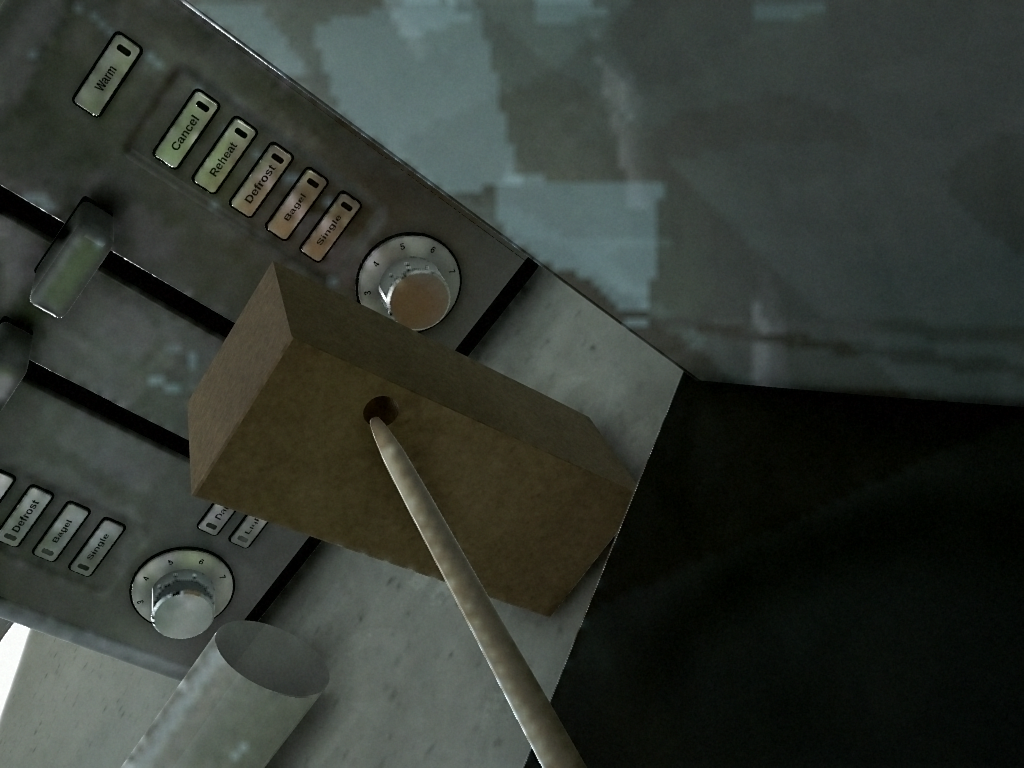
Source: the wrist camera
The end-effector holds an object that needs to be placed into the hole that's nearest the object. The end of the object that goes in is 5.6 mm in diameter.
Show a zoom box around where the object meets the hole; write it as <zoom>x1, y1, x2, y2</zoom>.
<zoom>320, 370, 440, 490</zoom>
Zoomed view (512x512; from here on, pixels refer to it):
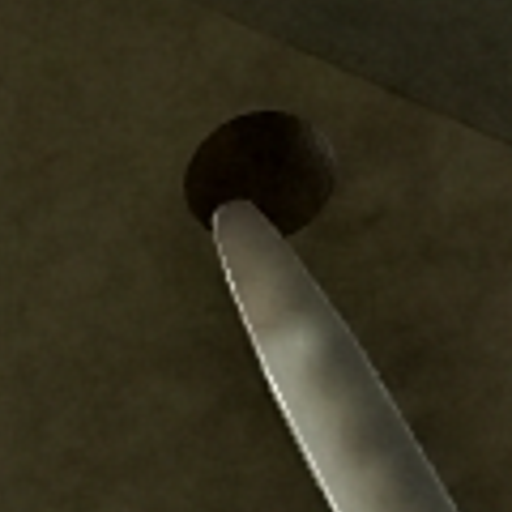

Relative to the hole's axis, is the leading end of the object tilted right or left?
left

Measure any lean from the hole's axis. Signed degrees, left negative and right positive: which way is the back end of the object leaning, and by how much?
+6°

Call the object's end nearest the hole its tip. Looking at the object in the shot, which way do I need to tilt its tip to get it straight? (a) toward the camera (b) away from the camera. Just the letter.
b

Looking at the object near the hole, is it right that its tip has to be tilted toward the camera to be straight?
No

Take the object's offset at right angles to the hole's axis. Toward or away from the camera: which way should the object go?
Toward the camera

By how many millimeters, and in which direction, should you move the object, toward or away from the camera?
1 mm toward the camera

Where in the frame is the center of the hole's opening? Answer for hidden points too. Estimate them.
(261, 177)

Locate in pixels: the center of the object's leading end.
(230, 212)

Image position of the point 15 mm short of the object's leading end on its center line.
(317, 370)

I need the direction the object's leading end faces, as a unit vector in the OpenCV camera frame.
[-0.41, -0.53, 0.74]

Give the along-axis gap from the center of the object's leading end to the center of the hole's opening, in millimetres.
1

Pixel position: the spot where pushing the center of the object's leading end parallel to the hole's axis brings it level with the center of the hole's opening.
(226, 201)
